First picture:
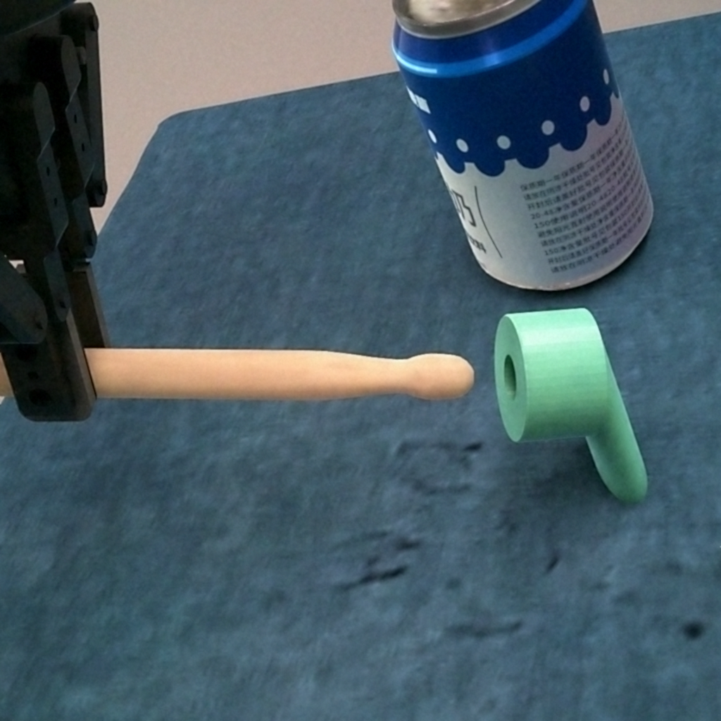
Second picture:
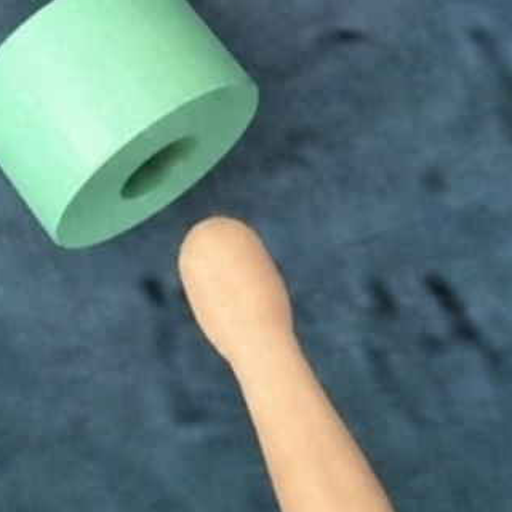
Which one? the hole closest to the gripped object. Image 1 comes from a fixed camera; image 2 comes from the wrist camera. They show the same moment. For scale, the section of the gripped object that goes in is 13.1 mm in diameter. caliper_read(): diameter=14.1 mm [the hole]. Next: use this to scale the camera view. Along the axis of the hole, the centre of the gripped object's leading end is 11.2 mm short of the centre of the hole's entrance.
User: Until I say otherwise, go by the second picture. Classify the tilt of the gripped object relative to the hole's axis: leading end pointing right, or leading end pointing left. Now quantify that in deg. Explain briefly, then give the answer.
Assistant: Leading end at [204, 221]
30 mm back along its center line: [294, 420]
If it were straight, that would be at [337, 393]
The difference has a component of 50.9 px left
At about 7.39 px/mm, that's 50.9 / 7.39 = 6.9 mm
Its back end leans asin(6.9 / 30) = 13° that way, so its leading end points right
So: right, 13°
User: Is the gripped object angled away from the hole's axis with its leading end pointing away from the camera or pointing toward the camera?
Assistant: toward
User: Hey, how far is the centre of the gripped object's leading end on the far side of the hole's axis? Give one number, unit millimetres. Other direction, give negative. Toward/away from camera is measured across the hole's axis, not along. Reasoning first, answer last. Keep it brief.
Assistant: The second picture: leading end at [204, 221], hole at [159, 168]
The first picture: leading end at [473, 377], hole at [510, 378]
Let g be the gap along the axis, d the offset away from the second picture's camera, and s the offset to the right in the second picture
s ≈ 0.3 mm
In the second picture it looks 9.9 mm out along the axis: 0.96 g + 0.3 d = 9.9
In the first picture it looks -1.3 mm across the axis (down is positive): 0.58 d + 0.82 s = -1.3
Solving: g = 11.1 mm, d = -2.7 mm
So: -2.7
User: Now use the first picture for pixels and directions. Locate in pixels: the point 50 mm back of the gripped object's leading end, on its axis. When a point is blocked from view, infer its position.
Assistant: [301, 375]
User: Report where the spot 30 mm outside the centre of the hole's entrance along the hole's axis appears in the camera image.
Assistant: [408, 387]
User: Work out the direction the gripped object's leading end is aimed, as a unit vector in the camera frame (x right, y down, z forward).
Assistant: [0.99, 0.01, -0.12]
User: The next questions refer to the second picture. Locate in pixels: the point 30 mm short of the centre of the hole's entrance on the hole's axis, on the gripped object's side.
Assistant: [285, 331]
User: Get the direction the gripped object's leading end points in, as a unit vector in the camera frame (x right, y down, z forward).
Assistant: [-0.41, -0.89, 0.20]
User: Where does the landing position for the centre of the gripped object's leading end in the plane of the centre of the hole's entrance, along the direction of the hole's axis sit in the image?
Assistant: [158, 162]
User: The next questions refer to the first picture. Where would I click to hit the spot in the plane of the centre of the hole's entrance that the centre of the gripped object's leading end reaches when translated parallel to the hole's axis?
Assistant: [511, 374]
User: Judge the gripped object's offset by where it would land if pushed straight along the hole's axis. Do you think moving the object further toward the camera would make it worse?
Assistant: Yes
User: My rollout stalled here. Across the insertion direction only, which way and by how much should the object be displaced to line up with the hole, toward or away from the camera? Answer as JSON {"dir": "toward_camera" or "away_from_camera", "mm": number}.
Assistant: {"dir": "away_from_camera", "mm": 2.4}
